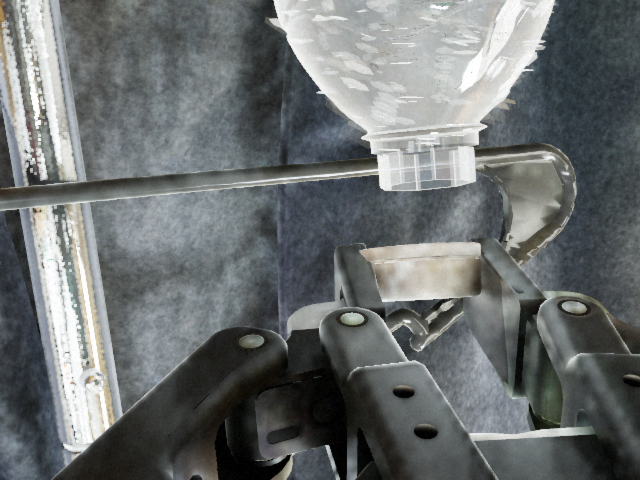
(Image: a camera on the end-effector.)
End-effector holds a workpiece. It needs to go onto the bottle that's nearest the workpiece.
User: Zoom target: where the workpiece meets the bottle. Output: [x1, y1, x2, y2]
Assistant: [340, 160, 540, 360]
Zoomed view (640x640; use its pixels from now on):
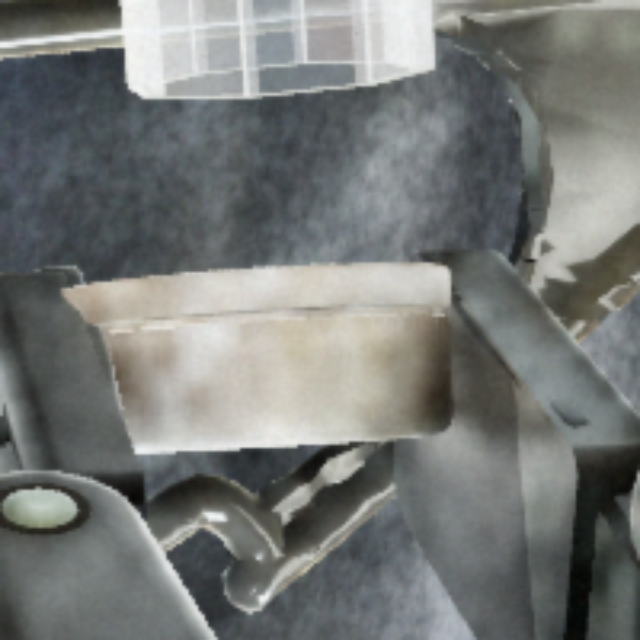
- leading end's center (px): [249, 280]
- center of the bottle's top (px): [278, 78]
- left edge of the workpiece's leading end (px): [55, 293]
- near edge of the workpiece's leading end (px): [246, 268]
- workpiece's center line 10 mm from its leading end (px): [259, 417]
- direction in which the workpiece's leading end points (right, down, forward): [-0.06, -1.00, 0.08]
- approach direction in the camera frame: [-0.10, -0.98, -0.17]
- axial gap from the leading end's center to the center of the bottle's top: 13.7 mm
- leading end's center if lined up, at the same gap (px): [291, 256]
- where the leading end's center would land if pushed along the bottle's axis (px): [235, 94]

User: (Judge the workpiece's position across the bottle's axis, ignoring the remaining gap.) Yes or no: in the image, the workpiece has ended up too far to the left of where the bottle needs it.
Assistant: Yes

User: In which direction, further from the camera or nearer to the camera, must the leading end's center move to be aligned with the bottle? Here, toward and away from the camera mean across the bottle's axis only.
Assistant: further

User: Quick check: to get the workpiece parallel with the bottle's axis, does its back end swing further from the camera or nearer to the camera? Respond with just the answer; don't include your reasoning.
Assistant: further

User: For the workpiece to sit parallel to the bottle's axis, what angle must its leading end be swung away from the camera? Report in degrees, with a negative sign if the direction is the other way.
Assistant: -14
